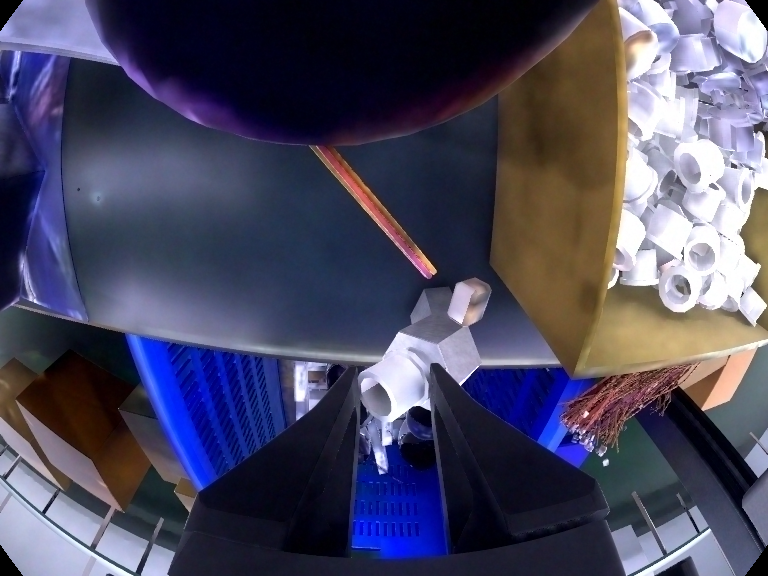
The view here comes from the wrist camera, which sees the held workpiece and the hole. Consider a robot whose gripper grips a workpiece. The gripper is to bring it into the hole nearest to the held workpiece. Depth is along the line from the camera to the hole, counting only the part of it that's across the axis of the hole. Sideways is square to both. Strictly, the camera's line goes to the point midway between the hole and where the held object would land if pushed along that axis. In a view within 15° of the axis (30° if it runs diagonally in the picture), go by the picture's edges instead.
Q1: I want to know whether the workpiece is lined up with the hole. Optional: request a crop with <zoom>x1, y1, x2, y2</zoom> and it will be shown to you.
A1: <zoom>360, 280, 540, 460</zoom>
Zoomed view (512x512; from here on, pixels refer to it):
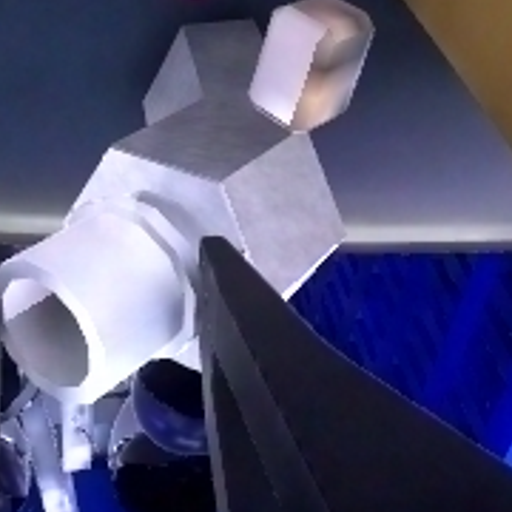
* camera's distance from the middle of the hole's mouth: 14.3 cm
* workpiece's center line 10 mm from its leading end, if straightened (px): [88, 306]
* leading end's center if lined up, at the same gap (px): [86, 310]
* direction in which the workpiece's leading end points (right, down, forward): [0.70, -0.25, 0.67]
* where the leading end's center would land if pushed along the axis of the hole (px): [206, 227]
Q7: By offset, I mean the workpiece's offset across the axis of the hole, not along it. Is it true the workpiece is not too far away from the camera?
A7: Yes
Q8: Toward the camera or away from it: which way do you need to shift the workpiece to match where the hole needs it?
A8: Away
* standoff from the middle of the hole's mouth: 17.0 mm
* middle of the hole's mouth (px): [157, 263]
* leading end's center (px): [137, 274]
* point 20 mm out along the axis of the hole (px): [73, 319]
